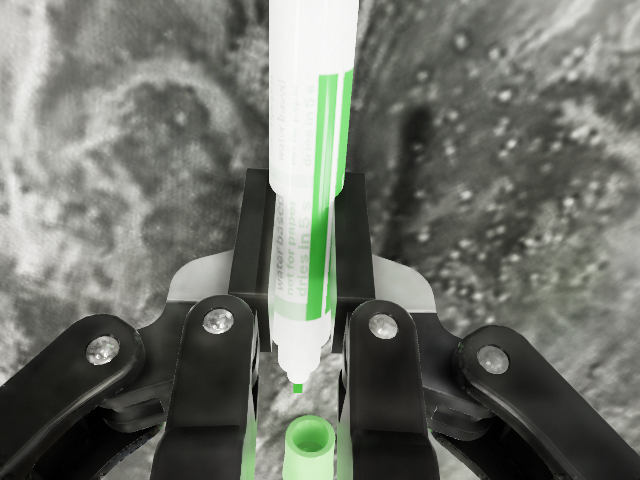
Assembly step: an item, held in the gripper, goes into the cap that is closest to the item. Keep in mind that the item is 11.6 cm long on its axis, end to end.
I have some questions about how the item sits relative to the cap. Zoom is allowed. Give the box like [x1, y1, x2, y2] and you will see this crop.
[160, 220, 420, 480]
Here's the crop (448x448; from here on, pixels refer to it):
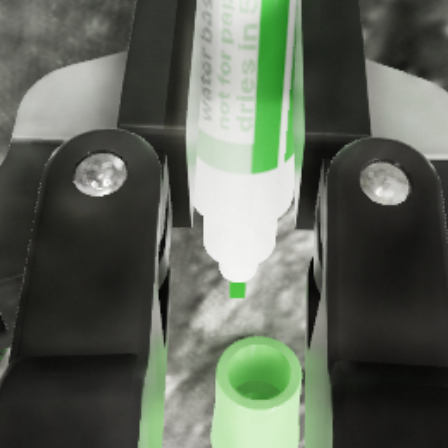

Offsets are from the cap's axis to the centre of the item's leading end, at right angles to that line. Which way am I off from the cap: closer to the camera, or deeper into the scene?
Closer to the camera.
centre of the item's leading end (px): (237, 292)
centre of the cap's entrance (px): (259, 371)
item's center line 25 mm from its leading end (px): (241, 186)
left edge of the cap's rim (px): (226, 369)
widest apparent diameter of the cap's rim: 64 px
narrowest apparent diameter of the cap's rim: 56 px
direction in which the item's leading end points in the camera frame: [-0.05, 0.84, 0.54]
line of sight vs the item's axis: 40.5 degrees
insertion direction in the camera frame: [-0.05, 0.84, 0.55]
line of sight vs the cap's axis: 35.8 degrees
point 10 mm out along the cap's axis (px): (261, 339)
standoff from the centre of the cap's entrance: 28.7 mm
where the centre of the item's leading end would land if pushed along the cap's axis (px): (233, 392)
